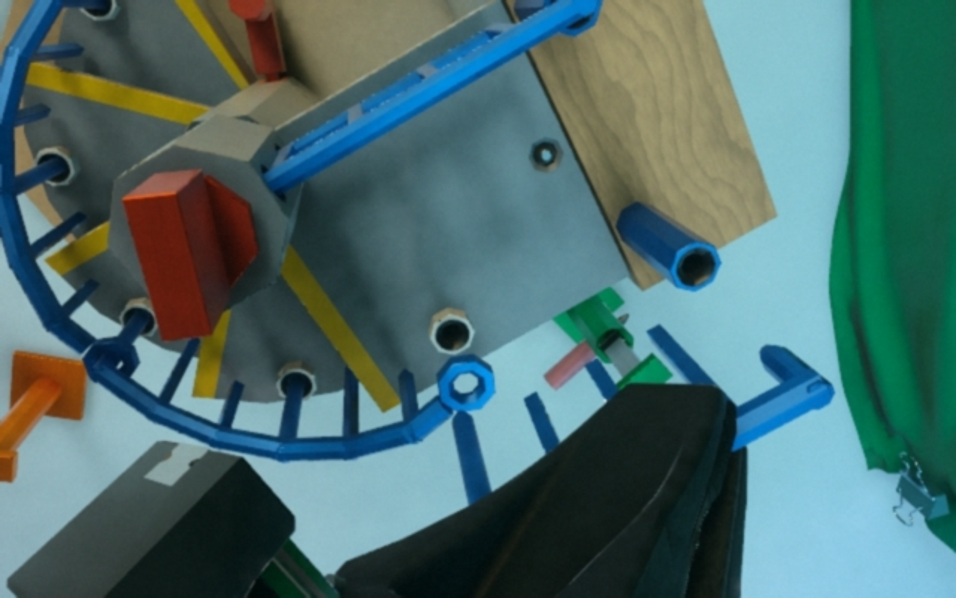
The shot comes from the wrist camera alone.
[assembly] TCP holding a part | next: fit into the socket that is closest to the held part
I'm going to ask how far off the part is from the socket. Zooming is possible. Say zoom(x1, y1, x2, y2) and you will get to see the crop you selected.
zoom(360, 360, 530, 530)
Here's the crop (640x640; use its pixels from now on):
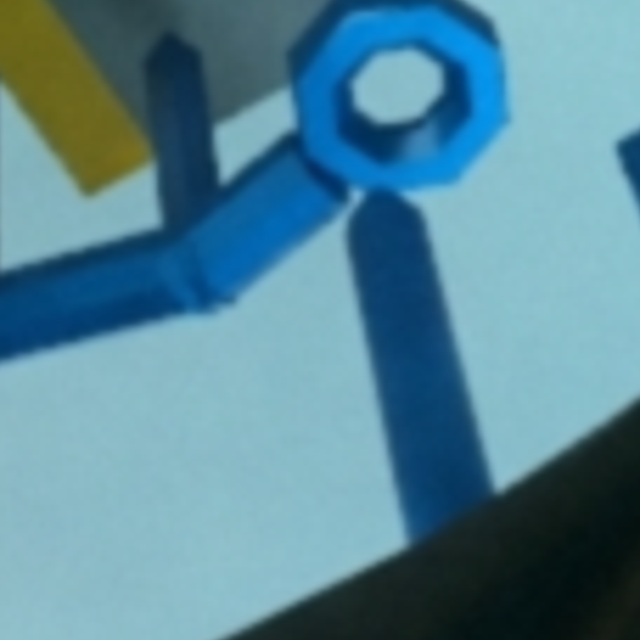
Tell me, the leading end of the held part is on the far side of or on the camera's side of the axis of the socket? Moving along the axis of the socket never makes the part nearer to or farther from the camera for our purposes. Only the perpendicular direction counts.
far side
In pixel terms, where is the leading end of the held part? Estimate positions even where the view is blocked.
(379, 202)
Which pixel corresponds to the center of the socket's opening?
(402, 101)
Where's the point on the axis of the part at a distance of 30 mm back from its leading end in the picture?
(437, 455)
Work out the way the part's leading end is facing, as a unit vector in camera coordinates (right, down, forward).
[-0.15, -0.38, 0.91]
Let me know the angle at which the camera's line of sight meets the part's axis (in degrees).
33°
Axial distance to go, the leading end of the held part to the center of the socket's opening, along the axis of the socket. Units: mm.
7.1 mm
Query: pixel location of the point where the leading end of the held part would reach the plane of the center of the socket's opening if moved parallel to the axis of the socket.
(366, 152)
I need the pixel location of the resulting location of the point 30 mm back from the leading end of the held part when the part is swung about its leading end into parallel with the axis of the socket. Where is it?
(443, 455)
